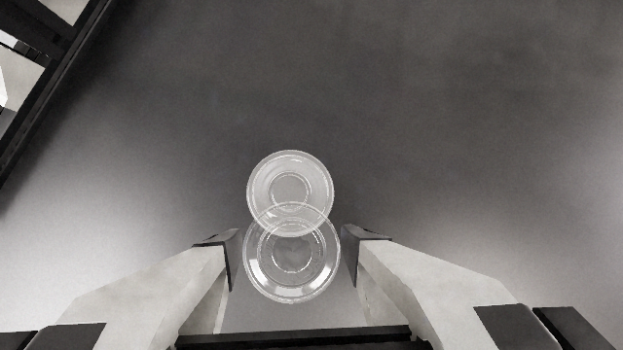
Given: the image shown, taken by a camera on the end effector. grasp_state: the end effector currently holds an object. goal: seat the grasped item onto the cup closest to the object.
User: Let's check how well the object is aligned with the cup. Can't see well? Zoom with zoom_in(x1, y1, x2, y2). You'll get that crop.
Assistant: zoom_in(170, 50, 470, 350)
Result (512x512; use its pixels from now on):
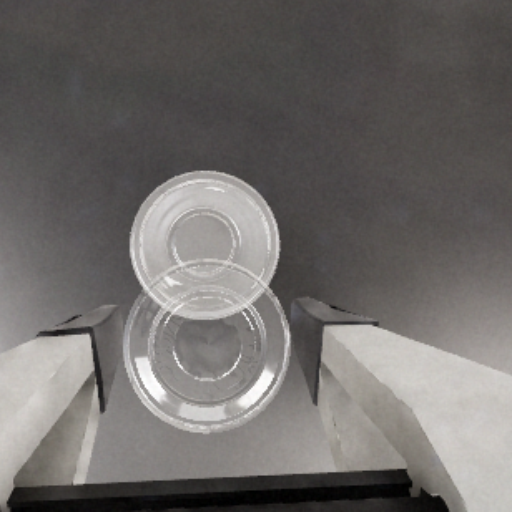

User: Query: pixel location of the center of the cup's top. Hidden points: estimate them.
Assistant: (205,244)

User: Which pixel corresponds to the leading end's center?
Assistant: (207,343)

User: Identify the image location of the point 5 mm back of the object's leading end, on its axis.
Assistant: (207,344)

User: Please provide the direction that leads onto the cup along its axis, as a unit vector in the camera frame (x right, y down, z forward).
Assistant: [-0.08, 0.04, 1.00]

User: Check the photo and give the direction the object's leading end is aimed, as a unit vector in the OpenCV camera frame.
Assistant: [-0.06, 0.18, 0.98]

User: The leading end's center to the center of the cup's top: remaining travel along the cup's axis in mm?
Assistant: Unclear from nearly end-on: probably 0 to 8 mm. A look from the side would settle it.

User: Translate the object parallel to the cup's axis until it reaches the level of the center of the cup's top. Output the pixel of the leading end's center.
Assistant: (207,340)

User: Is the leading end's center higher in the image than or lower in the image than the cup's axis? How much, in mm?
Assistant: lower, 27.9 mm
